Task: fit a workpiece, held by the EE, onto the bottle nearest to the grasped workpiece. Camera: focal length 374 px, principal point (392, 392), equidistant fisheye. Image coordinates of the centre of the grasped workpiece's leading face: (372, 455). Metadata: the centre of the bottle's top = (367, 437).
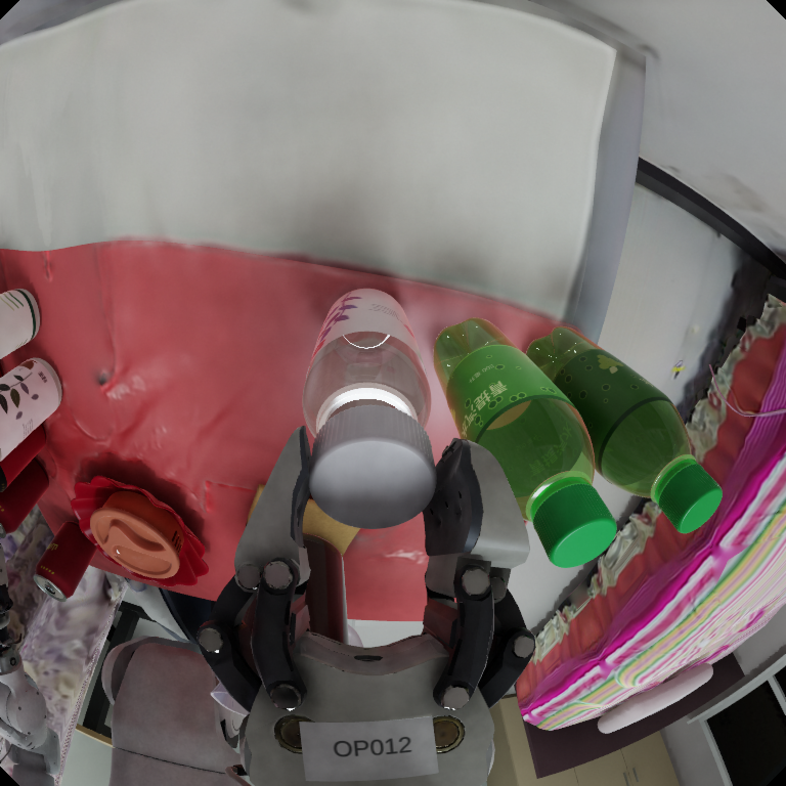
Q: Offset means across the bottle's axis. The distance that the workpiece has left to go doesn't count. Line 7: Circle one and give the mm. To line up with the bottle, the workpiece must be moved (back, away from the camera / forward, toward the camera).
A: Back, away from the camera, 6.9 mm

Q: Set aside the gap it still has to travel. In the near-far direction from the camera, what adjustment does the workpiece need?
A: Move it farther from the camera.
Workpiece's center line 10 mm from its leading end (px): (372, 473)
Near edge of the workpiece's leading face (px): (371, 403)
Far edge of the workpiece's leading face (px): (373, 497)
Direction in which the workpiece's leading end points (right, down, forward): [-0.05, -0.48, 0.87]
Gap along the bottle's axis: 21.7 mm
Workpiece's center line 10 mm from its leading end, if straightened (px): (372, 473)
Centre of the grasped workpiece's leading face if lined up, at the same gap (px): (367, 470)
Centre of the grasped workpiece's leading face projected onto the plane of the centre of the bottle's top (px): (371, 422)
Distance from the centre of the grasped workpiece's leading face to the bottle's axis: 7.2 mm
